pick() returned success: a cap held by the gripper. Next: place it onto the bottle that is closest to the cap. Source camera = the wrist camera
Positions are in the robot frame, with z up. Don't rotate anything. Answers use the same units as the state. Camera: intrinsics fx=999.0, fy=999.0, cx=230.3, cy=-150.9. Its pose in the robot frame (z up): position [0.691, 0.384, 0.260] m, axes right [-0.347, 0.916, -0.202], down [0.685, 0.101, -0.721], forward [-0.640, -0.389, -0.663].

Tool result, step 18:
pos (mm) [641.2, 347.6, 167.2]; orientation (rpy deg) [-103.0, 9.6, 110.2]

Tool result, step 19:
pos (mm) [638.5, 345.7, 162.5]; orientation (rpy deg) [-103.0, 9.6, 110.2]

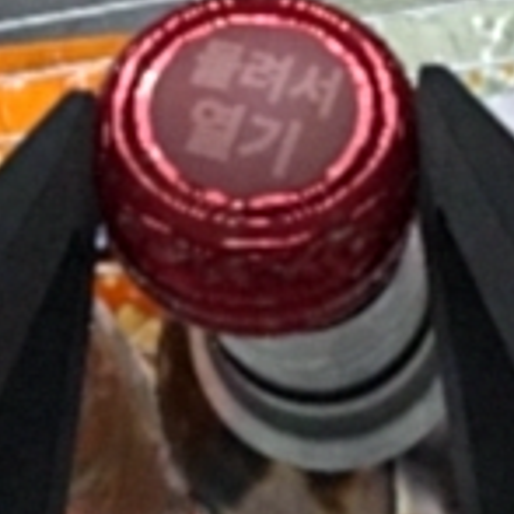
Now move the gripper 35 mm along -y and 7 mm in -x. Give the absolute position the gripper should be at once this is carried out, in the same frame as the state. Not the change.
[631.5, 310.7, 162.5]

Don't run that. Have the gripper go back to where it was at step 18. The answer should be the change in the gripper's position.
[2.7, 1.9, 4.7]

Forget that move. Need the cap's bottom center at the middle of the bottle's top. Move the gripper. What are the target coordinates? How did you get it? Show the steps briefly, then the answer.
Now at [638.5, 345.7, 162.5]
Move by [-5.7, 0.1, -21.5]
x: 638.5 - 5.7 = 632.8
y: 345.7 + 0.1 = 345.8
z: 162.5 - 21.5 = 141.0
Answer: [632.8, 345.8, 141.0]
